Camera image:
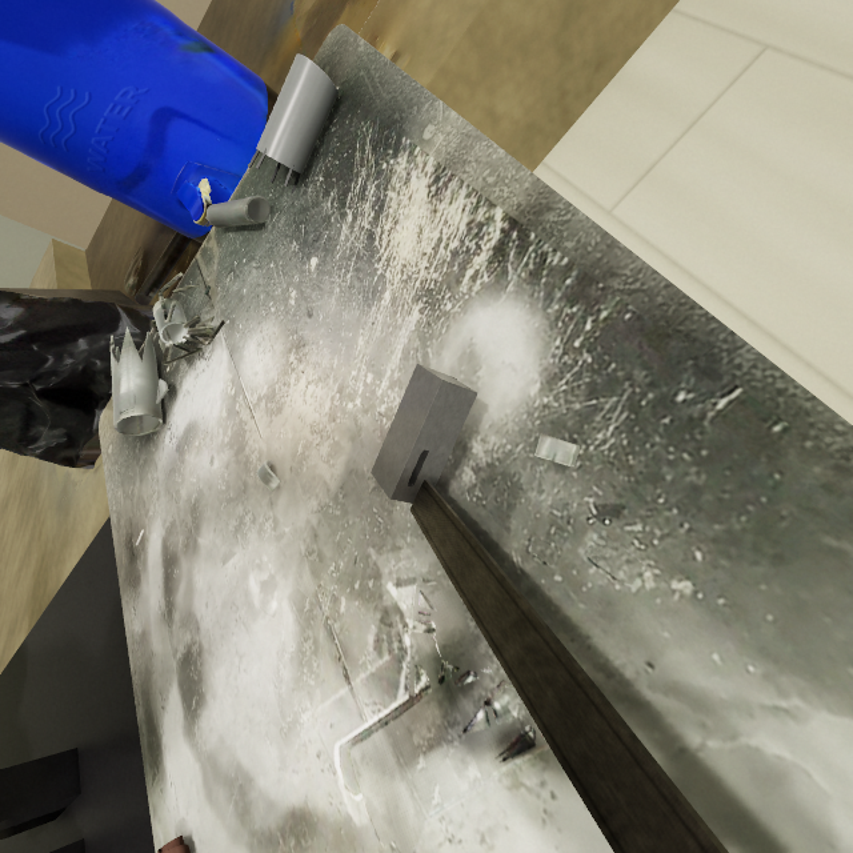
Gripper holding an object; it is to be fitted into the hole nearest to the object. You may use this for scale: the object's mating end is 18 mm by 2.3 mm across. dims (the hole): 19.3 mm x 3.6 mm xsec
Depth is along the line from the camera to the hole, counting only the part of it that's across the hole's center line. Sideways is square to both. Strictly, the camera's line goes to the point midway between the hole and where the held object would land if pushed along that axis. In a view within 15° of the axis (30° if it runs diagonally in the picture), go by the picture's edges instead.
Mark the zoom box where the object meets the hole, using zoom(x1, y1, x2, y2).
zoom(340, 430, 500, 590)
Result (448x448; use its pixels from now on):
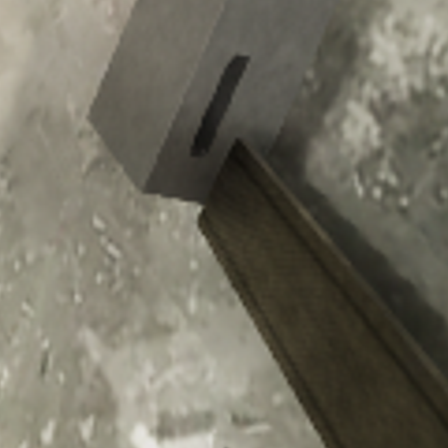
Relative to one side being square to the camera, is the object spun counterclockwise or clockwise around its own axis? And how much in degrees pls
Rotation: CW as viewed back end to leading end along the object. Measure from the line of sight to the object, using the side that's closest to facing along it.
counterclockwise, 35.4°
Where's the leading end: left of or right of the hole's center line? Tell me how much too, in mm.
left, 8.0 mm
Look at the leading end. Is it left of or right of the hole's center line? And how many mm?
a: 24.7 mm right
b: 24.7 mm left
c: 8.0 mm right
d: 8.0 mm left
d
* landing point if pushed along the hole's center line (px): (214, 174)
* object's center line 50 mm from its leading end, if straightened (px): (364, 355)
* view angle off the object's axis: 38.0°
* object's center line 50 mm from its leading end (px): (347, 366)
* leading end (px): (220, 181)
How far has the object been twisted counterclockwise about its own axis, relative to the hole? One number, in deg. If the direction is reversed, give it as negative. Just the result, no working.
-0.2
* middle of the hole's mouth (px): (218, 106)
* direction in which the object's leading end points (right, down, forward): [-0.36, -0.39, 0.85]
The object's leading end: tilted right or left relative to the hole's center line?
right
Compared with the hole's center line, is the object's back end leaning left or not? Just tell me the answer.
yes
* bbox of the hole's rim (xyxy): [191, 54, 248, 158]
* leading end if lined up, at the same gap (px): (224, 112)
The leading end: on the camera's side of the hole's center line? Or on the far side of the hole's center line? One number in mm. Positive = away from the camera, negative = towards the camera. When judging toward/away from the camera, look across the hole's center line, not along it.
10.4
